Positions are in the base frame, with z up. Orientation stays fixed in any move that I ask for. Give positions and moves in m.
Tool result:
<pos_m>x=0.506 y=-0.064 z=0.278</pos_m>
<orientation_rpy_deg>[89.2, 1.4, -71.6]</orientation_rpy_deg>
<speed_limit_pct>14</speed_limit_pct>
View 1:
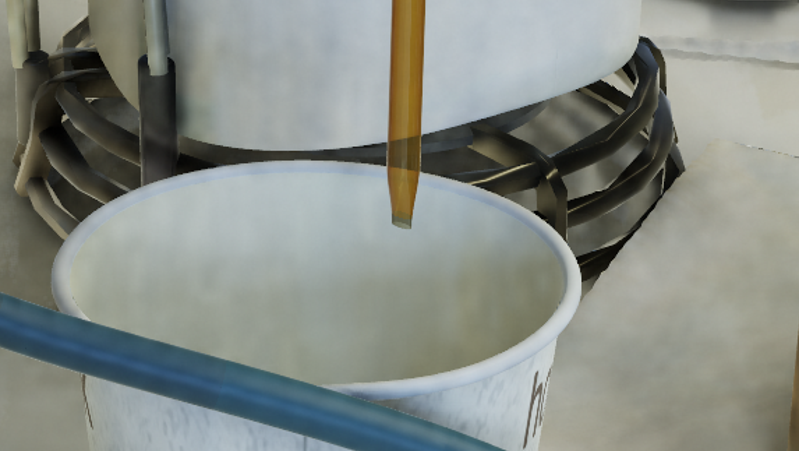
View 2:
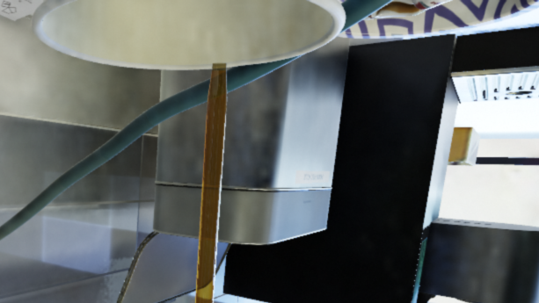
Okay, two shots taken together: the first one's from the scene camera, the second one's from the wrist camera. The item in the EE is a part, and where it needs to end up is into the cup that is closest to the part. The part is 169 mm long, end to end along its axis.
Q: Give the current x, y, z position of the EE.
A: x=0.506 y=-0.064 z=0.278
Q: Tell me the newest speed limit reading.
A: 14%
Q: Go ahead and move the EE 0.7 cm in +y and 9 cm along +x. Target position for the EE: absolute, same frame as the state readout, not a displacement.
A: x=0.596 y=-0.057 z=0.278
